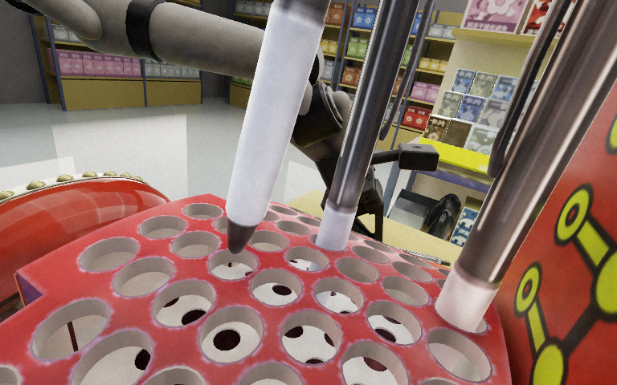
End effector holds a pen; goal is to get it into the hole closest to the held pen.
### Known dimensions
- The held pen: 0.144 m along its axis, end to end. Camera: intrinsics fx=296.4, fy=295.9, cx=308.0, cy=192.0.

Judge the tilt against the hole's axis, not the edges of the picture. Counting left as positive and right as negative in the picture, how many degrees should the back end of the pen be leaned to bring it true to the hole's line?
9°
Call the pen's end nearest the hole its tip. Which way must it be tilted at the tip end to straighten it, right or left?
right
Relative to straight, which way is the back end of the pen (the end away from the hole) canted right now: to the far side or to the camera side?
Camera side
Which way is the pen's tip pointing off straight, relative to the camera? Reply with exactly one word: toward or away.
away
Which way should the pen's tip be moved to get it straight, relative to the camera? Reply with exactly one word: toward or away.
toward
